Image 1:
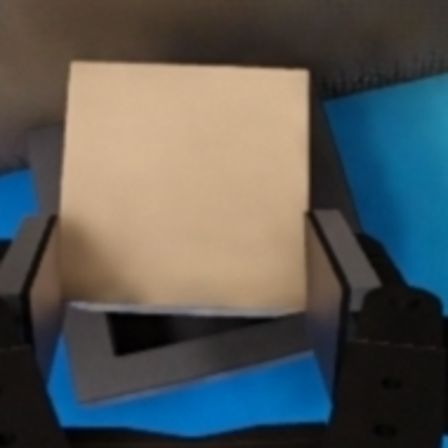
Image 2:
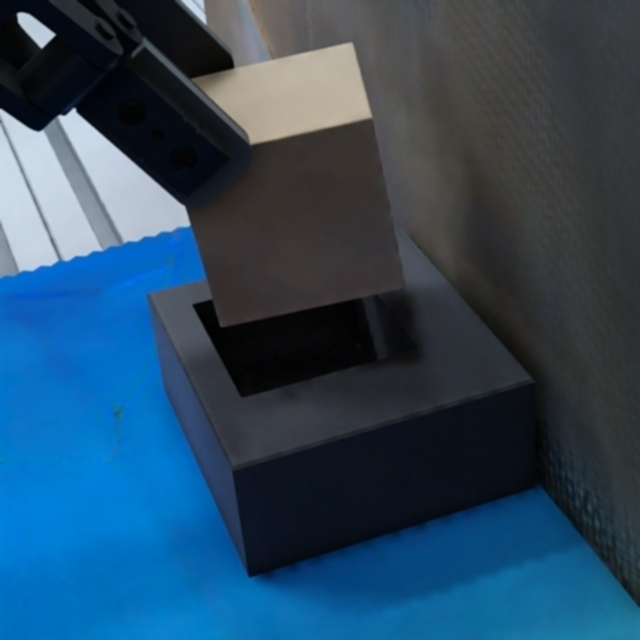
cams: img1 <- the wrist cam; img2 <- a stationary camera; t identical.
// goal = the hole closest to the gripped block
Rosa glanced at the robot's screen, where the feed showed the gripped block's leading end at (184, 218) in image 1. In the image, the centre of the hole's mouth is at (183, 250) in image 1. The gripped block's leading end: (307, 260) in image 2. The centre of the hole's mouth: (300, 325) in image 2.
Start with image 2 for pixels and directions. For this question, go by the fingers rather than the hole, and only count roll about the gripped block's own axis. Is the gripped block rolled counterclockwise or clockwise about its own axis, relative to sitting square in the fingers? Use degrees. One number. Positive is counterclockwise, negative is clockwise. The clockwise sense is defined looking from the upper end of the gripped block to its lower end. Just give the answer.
-3
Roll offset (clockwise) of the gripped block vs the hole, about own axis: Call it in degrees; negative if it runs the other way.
15
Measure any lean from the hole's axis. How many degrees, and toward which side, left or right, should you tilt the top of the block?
7 degrees, right
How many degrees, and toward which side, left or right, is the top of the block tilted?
7 degrees, left
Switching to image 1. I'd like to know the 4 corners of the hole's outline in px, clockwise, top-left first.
(77, 186), (247, 149), (292, 315), (114, 357)
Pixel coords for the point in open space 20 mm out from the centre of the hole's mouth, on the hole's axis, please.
(184, 233)
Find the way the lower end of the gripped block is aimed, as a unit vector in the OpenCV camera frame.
[0.01, 0.25, 0.97]
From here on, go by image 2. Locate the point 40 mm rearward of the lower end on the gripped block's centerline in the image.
(274, 128)
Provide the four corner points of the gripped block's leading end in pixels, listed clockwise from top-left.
(218, 235), (384, 199), (406, 288), (220, 328)
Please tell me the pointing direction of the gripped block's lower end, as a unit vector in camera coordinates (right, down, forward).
[0.20, 0.81, 0.54]
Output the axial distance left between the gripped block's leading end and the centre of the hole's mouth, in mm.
20.6 mm
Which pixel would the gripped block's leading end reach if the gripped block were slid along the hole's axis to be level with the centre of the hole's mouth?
(313, 323)
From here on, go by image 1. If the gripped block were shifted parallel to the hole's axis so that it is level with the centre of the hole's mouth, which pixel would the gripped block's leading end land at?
(182, 238)
